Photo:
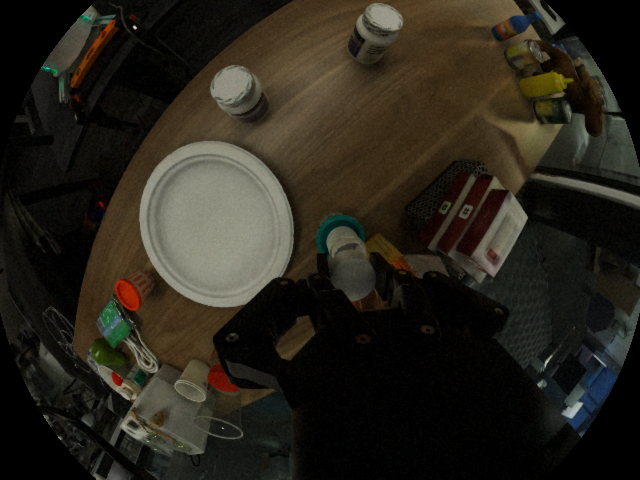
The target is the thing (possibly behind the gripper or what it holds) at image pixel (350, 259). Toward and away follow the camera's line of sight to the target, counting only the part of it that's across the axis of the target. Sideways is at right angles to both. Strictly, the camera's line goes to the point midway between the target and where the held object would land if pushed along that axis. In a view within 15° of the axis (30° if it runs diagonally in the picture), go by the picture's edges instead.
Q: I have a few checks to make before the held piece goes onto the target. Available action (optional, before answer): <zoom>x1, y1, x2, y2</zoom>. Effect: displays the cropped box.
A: <zoom>300, 210, 400, 310</zoom>
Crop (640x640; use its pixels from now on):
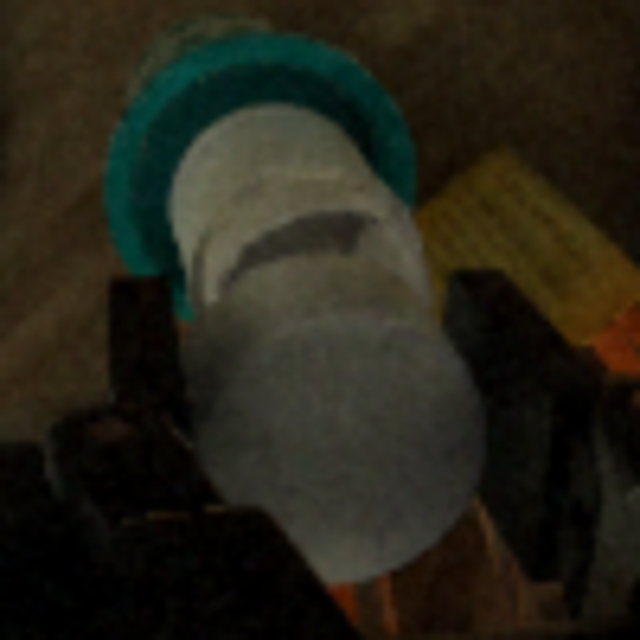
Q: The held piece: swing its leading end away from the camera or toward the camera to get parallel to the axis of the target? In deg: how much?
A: Toward, 1°
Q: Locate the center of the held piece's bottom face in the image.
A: x=312, y=382
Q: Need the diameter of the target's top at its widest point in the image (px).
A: 225 px
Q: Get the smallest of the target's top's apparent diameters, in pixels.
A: 201 px
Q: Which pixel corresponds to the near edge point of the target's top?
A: x=279, y=217
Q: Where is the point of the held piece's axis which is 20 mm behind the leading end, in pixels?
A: x=345, y=461
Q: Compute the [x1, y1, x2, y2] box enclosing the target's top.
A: [211, 206, 433, 415]
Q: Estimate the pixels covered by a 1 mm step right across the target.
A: 7.7
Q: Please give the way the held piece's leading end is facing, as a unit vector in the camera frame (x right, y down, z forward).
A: [-0.06, -0.30, 0.95]
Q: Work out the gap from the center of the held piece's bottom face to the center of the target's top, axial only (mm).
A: 19.6 mm
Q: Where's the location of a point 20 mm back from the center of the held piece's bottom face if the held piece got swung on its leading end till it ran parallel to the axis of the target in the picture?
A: x=347, y=463
